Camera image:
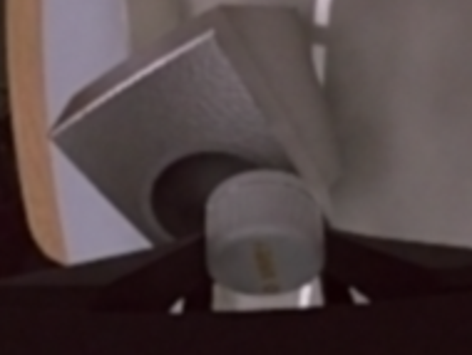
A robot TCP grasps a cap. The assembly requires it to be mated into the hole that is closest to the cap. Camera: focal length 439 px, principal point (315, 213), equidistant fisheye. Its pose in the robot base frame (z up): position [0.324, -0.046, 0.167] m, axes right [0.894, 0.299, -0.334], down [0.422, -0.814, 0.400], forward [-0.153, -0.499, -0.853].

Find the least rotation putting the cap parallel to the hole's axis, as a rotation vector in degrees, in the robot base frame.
[-6, -1, 3]
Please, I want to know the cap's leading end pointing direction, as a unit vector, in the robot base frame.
[-0.52, 0.26, -0.82]
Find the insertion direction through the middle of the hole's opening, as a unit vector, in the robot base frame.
[-0.52, 0.14, -0.84]
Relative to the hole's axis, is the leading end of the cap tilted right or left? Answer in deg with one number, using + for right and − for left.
1
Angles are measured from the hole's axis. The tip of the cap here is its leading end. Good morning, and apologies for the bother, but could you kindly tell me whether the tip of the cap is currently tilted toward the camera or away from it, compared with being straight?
Toward
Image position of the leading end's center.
(263, 210)
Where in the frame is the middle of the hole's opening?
(214, 204)
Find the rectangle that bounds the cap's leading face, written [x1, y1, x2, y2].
[206, 169, 319, 244]
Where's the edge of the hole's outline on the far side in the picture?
(216, 249)
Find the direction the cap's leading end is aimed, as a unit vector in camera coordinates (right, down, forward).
[-0.11, -0.75, 0.65]
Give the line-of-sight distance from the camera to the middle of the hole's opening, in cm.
12.4 cm
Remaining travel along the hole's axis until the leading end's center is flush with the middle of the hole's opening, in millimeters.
3.4 mm
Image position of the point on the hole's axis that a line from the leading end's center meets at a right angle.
(213, 212)
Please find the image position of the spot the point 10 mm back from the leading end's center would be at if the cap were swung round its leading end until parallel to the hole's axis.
(265, 236)
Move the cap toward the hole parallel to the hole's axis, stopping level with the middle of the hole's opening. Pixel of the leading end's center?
(262, 202)
